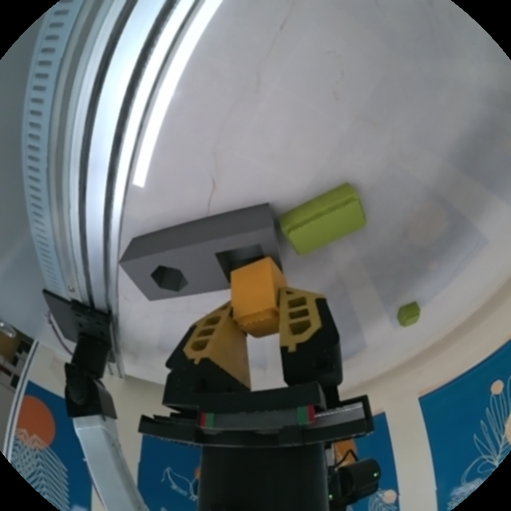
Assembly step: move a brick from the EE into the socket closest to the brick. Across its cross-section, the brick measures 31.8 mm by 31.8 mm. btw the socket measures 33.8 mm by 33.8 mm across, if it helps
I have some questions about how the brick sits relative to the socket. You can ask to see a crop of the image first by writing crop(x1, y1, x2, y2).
crop(190, 240, 330, 380)
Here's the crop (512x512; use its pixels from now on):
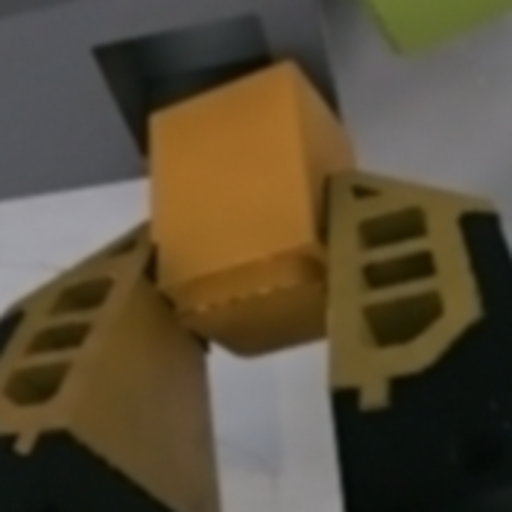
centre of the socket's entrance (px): (195, 91)
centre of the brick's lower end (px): (255, 129)
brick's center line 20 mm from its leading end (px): (263, 212)
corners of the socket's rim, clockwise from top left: (88, 46), (258, 11), (292, 131), (142, 158)
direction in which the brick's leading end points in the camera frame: [-0.07, -0.74, 0.67]
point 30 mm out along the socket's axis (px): (194, 208)
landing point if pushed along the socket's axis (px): (254, 114)
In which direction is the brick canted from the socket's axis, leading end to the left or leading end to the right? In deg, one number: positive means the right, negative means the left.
-2
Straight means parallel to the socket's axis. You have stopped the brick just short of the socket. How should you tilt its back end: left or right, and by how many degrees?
Left, 2°
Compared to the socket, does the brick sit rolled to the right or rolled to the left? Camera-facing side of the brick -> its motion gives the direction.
left
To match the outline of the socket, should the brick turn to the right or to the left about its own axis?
right
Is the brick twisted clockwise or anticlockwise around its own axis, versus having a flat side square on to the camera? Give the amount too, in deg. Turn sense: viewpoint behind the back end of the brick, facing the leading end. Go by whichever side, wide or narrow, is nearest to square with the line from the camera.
24° anticlockwise
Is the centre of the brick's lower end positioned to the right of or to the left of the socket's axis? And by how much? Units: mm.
12 mm right
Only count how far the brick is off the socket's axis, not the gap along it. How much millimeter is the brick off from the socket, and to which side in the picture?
12 mm to the right
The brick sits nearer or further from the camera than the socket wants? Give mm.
Further, 7 mm.
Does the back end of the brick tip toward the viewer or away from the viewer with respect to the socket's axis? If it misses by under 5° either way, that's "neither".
away
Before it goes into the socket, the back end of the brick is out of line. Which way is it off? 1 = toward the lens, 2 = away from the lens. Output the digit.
2
